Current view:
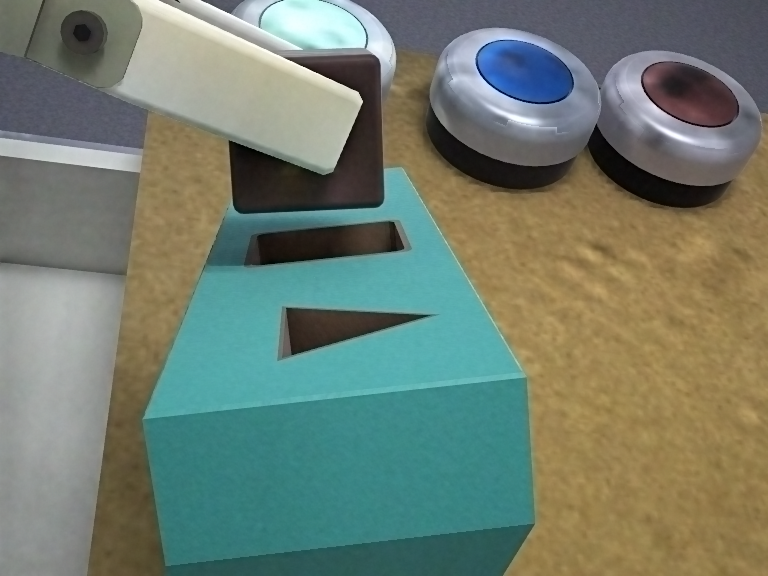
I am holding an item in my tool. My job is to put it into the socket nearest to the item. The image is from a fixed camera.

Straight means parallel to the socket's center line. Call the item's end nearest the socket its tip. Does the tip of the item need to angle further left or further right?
Further right

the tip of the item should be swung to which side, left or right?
right

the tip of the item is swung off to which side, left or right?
left

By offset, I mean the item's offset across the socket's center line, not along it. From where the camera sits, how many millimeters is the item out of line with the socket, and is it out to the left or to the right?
3.1 mm, to the left

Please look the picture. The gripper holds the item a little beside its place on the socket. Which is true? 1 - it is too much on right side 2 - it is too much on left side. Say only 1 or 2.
2

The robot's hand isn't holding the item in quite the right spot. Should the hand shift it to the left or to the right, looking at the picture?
It should shift it to the right.

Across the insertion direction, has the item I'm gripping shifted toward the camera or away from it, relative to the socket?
It has shifted toward the camera.
